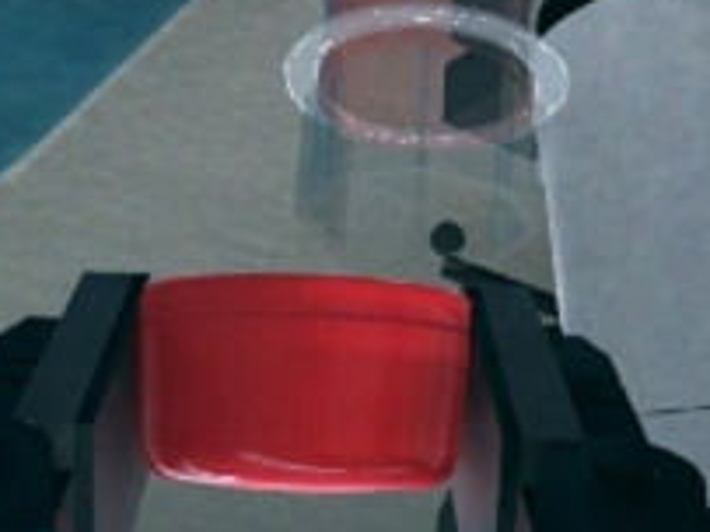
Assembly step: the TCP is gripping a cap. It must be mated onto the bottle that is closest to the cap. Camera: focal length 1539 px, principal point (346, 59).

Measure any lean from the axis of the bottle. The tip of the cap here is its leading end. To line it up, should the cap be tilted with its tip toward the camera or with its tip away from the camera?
Tilt it 15° with its tip away from the camera.
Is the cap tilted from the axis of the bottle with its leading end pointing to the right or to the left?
left
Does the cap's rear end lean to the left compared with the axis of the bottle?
no
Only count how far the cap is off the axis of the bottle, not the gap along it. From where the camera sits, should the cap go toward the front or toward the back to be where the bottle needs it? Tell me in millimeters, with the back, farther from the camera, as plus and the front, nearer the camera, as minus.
+8.7 mm
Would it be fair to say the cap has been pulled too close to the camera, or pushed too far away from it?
pulled
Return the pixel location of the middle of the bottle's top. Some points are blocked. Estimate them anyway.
(417, 222)
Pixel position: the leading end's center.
(306, 294)
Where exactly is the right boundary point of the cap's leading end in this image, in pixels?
(470, 299)
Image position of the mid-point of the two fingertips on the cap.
(303, 393)
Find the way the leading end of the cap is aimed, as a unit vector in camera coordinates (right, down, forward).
[0.03, -0.96, 0.27]
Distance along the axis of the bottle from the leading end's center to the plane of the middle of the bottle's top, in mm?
12.7 mm
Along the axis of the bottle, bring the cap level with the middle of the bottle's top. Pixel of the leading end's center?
(318, 177)
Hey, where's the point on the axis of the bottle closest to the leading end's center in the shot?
(411, 335)
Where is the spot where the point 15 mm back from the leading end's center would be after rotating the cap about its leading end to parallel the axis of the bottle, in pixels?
(291, 446)
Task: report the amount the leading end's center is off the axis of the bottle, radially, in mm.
13.8 mm
